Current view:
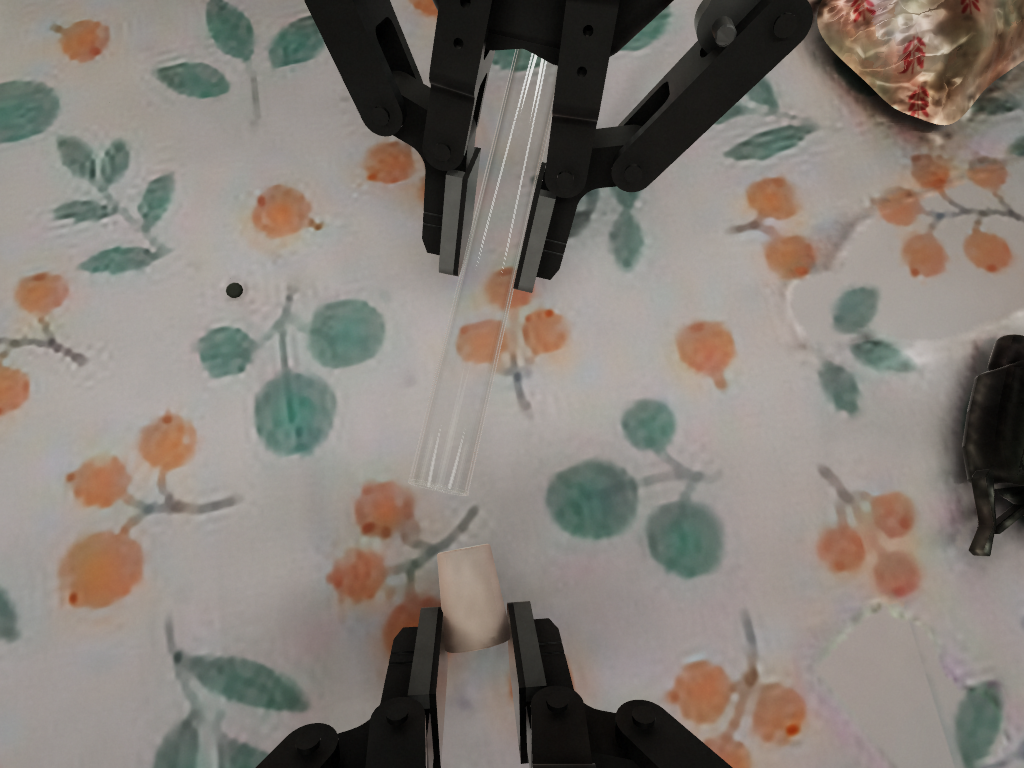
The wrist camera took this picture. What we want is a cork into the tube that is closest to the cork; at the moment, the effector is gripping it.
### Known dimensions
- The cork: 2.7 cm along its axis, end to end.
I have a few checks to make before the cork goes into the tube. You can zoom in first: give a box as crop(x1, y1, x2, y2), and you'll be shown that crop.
crop(330, 420, 590, 680)
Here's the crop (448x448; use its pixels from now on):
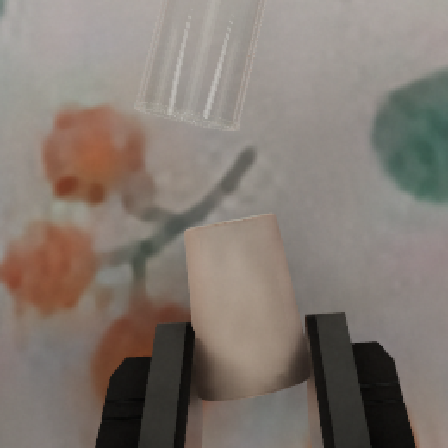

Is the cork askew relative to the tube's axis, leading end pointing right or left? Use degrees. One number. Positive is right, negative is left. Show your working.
Leading end at (230, 221)
20 mm back along its center line: (249, 342)
If it were straight, that would be at (203, 342)
The difference has a component of 44.6 px right
At about 5.96 px/mm, that's 44.6 / 5.96 = 7.5 mm
Its tail end leans asin(7.5 / 20) = 22° that way, so its leading end points left
Final answer: -22

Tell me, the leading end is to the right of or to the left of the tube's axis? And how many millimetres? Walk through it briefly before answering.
Leading end at (230, 221), tube at (186, 120)
Gap along the axis ≈ 15.7 mm
Pushed straight in, it lands at (249, 130)
Its miss has a component of 64.5 px right
Scale that way ≈ 5.56 px/mm
Offset = 64.5 / 5.56 = 11.6 mm
Final answer: 11.6 mm right

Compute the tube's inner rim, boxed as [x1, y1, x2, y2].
[140, 109, 231, 130]

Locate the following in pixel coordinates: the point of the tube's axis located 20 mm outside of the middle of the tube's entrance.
(160, 230)
